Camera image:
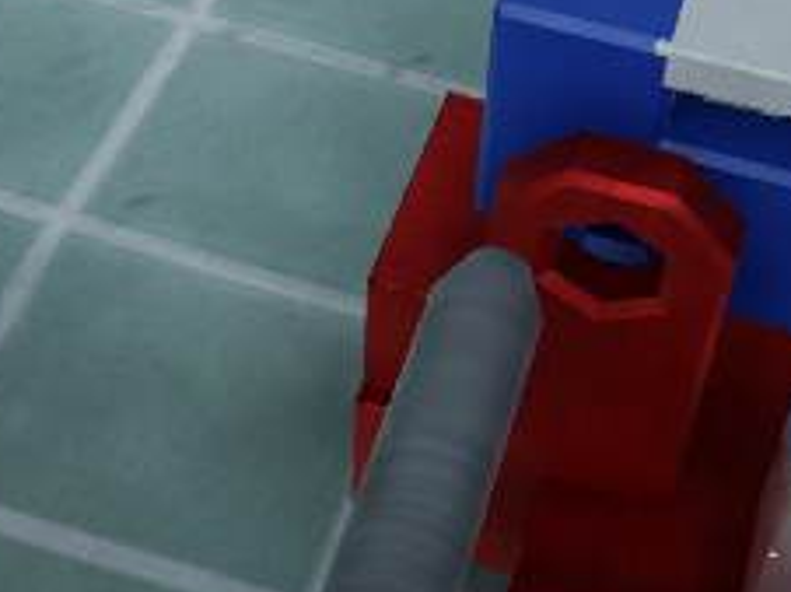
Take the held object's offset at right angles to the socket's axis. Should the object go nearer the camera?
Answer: No
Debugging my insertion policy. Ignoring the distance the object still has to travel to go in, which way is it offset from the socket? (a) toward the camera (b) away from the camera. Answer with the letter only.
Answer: a
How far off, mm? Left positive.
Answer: 7.4 mm
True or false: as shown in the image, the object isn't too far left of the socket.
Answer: False
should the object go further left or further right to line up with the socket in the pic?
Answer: further right
